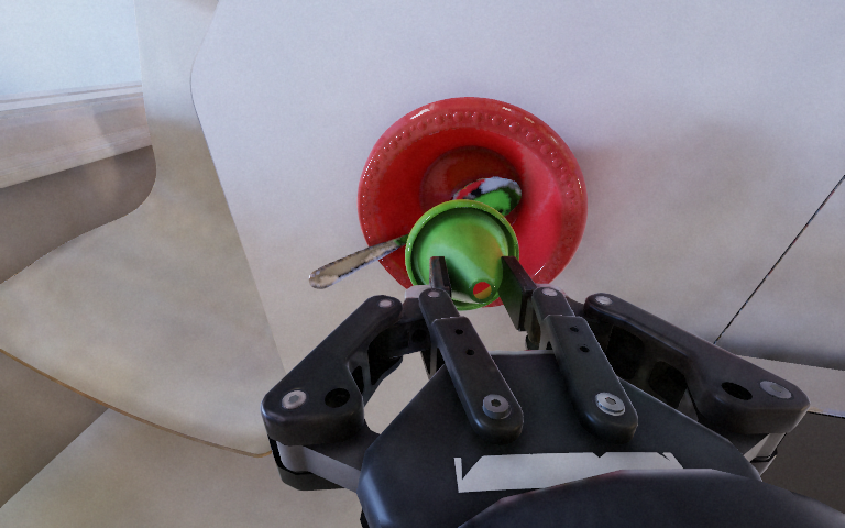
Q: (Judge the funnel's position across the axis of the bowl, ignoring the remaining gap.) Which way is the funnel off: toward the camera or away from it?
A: Away from the camera, 10.4 mm.
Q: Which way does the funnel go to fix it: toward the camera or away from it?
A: Toward the camera, 10.4 mm.
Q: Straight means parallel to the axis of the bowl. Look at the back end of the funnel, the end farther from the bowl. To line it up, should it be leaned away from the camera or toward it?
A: Away
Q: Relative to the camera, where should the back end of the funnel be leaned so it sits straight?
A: Away from the camera
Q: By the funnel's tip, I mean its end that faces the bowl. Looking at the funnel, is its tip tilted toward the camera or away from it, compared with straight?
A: away
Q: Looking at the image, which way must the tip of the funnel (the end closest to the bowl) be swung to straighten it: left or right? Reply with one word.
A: right
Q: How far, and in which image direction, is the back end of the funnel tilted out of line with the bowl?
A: 10.5° to the right
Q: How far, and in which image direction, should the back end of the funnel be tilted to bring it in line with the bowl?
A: 10.5° to the left
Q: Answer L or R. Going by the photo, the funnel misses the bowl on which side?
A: R
